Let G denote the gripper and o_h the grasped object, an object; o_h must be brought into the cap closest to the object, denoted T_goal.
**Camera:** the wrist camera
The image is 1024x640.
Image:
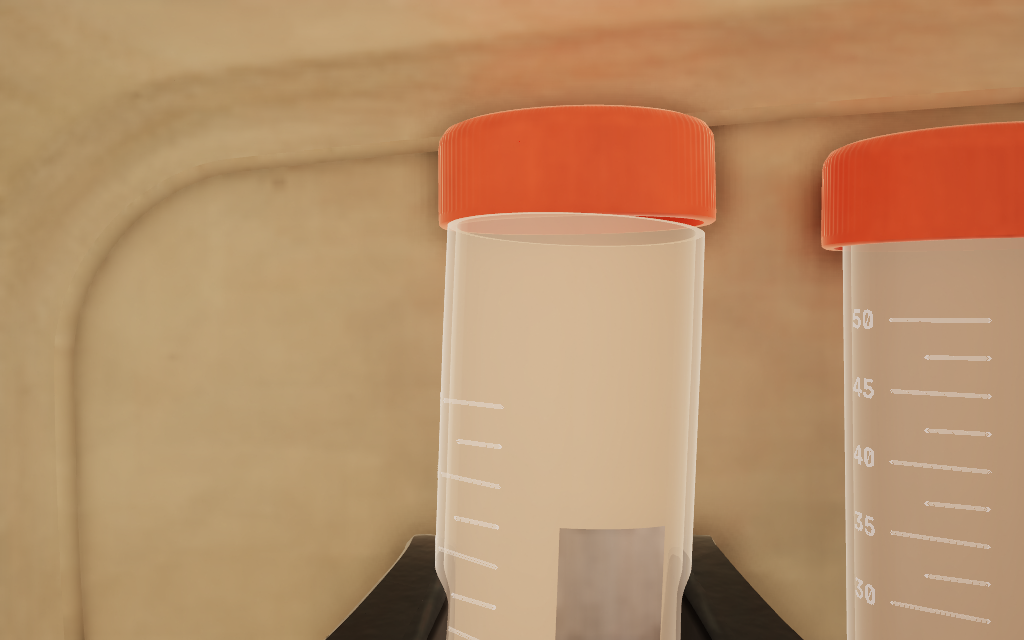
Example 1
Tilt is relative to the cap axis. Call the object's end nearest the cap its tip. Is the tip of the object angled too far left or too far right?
Too far right

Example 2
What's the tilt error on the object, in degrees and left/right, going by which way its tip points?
3° right

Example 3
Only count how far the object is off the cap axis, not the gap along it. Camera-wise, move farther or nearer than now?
Farther

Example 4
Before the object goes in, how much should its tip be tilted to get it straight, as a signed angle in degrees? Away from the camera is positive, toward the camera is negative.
-4°

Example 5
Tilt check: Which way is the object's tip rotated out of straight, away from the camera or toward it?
The tip is rotated 4° away from the camera.
